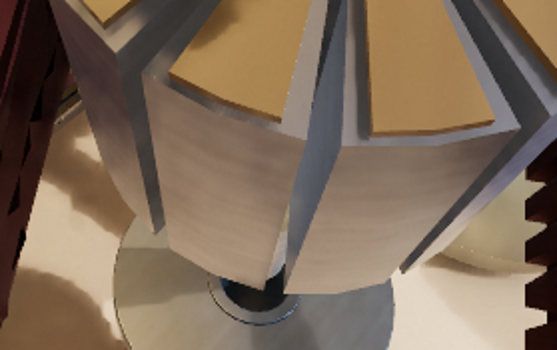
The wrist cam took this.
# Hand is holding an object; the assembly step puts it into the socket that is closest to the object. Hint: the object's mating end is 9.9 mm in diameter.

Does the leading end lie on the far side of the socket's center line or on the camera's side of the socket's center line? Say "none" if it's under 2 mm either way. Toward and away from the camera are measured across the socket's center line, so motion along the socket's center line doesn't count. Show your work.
Leading end at (259, 255), socket at (255, 278)
Gap along the axis ≈ 3.4 mm
Pushed straight in, it lands at (256, 264)
Its miss has a component of 13.6 px away from the camera
Scale that way ≈ 4.47 px/mm
Offset = 13.6 / 4.47 = 3.0 mm
=> far side
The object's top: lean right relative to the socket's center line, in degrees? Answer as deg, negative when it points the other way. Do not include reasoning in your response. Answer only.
0
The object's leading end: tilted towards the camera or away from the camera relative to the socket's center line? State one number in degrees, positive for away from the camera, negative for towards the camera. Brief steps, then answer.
If it were straight, the object would be seen about 33° from end-on
It's seen about 14° from end-on
Its top leans 33 - 14 = 19° towards the camera, so its leading end points away from the camera
=> 19
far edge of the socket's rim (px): (263, 249)
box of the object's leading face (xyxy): [234, 230, 284, 281]
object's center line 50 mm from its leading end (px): (278, 170)
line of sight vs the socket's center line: 32°
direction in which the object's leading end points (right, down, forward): [-0.01, 0.48, 0.88]
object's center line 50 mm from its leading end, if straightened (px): (305, 78)
